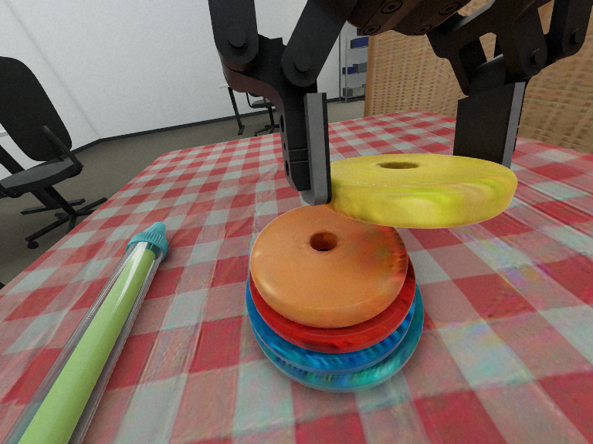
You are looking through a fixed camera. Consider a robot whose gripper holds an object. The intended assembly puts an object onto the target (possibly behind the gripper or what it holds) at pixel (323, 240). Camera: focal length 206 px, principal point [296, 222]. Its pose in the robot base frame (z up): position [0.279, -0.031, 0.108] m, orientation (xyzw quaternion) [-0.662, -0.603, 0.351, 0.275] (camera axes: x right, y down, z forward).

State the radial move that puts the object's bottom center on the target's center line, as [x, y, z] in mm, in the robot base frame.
[-1.2, -35.9, 0.0]
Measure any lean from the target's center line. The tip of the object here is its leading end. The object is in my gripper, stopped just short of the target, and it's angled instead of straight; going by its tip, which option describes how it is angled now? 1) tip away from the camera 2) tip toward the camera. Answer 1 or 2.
2
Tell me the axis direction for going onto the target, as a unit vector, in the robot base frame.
[0.00, 0.00, -1.00]
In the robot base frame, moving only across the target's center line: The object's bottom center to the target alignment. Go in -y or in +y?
-y
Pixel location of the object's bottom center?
[395, 195]
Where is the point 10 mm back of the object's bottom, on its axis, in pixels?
[398, 174]
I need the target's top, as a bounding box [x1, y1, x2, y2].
[251, 201, 405, 308]
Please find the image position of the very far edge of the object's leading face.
[387, 176]
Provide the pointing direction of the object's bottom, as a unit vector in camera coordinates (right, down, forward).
[0.08, 0.90, 0.42]
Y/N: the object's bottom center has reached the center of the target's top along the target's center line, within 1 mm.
No
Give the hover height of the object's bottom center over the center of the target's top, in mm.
25.5 mm
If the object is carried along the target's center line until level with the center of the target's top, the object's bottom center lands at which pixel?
[388, 234]
